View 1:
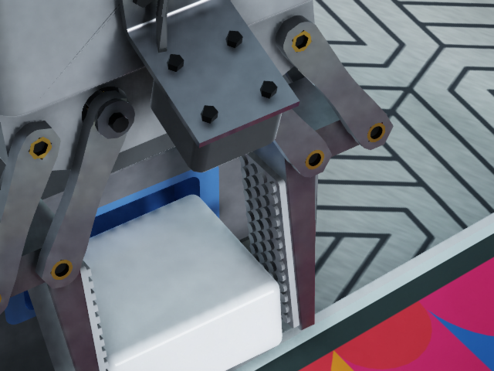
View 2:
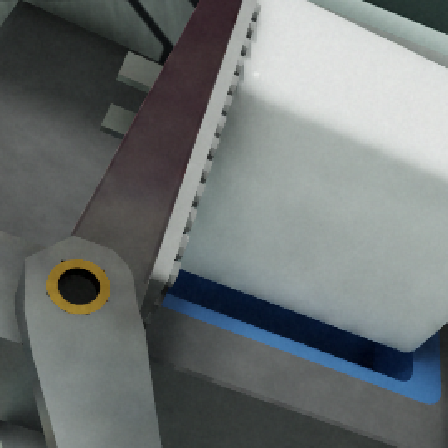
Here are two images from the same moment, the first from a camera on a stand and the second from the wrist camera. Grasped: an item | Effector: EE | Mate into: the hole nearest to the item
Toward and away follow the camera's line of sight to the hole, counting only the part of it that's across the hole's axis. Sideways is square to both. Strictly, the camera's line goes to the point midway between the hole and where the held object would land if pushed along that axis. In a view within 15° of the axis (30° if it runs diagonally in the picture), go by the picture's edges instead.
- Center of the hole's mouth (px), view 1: [113, 243]
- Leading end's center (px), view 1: [116, 254]
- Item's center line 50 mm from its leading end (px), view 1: [198, 354]
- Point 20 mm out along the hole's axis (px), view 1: [144, 286]
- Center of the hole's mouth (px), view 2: [286, 280]
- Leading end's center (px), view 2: [293, 263]
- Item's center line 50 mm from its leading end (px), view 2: [418, 99]
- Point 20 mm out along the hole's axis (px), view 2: [330, 219]
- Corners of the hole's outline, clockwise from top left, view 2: [163, 178], [412, 281], [413, 385], [128, 278]
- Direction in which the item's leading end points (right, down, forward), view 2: [-0.42, 0.54, 0.73]
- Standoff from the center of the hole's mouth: 2.3 mm
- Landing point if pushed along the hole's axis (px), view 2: [288, 270]
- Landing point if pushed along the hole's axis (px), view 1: [112, 250]

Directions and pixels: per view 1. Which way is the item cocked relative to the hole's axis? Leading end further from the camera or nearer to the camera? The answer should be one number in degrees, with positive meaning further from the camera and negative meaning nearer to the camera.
5

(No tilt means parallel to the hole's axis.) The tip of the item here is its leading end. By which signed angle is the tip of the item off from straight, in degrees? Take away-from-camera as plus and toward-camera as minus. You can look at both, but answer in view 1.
+5°

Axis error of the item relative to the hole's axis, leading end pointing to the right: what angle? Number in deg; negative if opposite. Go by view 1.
-3

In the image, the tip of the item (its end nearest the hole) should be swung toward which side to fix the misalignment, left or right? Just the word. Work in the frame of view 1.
right

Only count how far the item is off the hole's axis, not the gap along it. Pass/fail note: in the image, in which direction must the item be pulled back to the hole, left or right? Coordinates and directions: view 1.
Right

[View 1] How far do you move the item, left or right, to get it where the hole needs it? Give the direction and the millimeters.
1.2 mm right

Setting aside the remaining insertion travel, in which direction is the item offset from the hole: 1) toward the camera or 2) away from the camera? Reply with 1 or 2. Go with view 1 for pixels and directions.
2

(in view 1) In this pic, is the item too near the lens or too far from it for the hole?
Too far

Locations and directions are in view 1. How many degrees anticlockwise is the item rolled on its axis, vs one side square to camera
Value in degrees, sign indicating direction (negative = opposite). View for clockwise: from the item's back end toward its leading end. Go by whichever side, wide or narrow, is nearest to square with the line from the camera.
-23

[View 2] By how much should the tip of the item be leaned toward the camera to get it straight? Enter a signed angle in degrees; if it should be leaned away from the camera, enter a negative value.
6°
